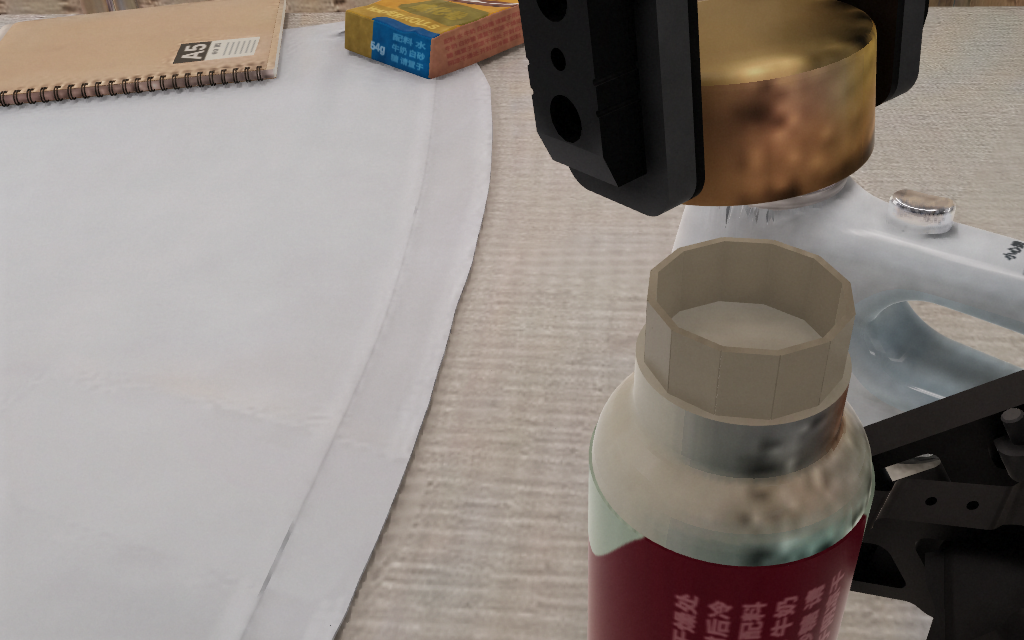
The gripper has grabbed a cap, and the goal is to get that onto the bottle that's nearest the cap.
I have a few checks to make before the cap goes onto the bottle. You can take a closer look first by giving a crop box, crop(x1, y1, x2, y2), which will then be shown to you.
crop(370, 0, 960, 590)
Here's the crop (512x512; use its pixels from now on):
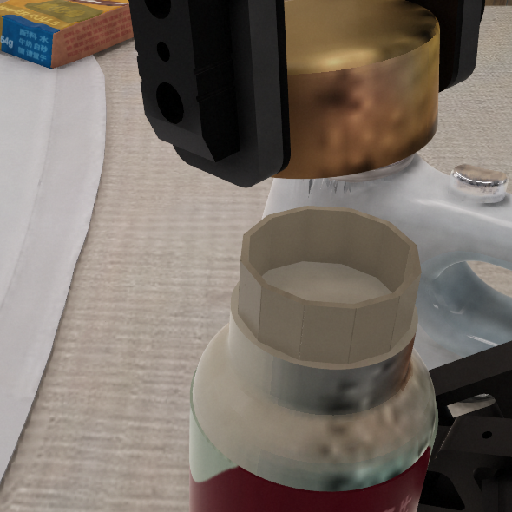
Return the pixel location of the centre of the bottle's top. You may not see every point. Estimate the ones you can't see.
x=329, y=252
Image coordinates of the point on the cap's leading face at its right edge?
x=437, y=124
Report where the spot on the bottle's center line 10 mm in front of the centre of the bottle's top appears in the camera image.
x=334, y=209
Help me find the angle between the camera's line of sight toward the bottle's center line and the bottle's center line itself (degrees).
55
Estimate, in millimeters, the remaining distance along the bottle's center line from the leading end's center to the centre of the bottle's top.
26 mm
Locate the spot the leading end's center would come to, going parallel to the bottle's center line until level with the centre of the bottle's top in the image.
x=305, y=249
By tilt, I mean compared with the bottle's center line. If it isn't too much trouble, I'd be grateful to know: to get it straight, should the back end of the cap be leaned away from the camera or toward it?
Toward
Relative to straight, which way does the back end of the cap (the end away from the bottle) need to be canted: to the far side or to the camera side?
Camera side
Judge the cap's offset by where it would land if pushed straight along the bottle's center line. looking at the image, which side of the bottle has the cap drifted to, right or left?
left
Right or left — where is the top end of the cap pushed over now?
It is pushed over to the left.
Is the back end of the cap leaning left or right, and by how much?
Left, 7°
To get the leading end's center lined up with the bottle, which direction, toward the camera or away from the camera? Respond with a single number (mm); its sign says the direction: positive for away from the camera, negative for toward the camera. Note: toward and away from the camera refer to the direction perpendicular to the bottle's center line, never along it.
0
